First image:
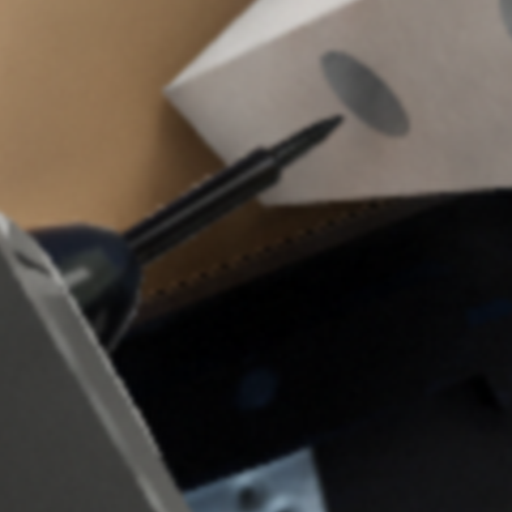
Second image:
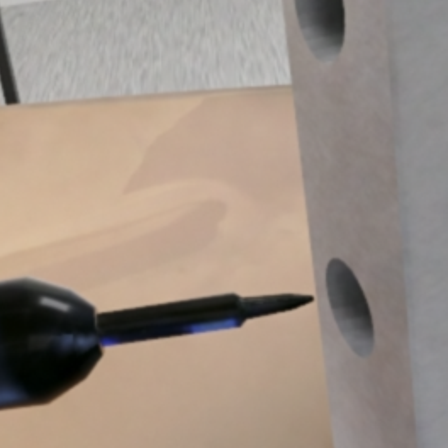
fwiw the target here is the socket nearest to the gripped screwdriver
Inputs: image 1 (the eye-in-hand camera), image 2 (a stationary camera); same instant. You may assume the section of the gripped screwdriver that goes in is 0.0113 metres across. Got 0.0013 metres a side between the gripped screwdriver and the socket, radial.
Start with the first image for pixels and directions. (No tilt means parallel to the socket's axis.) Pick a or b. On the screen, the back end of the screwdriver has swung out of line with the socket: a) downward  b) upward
b

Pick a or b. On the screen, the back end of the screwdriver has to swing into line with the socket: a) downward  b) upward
a

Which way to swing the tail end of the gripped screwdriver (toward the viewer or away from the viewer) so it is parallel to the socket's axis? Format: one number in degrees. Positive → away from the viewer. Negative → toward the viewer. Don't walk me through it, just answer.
1

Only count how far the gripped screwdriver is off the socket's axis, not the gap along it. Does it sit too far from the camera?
No.

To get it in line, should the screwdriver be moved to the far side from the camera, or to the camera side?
To the far side from the camera, 2 mm.
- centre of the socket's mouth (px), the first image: (364, 95)
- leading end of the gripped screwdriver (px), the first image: (342, 117)
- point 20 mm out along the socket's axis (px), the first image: (237, 213)
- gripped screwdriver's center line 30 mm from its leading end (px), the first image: (121, 256)
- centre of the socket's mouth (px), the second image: (348, 307)
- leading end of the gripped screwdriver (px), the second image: (313, 298)
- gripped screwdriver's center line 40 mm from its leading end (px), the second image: (26, 341)
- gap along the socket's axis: 0.004 m
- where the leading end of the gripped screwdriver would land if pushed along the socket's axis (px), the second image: (345, 290)
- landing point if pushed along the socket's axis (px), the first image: (370, 90)

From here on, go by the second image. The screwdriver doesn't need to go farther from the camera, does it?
Yes, it does.

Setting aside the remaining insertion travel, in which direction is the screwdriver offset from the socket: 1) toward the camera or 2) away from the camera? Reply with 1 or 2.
1

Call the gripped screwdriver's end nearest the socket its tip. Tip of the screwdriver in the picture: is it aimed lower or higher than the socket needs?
lower

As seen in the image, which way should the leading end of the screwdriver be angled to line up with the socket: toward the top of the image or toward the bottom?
top
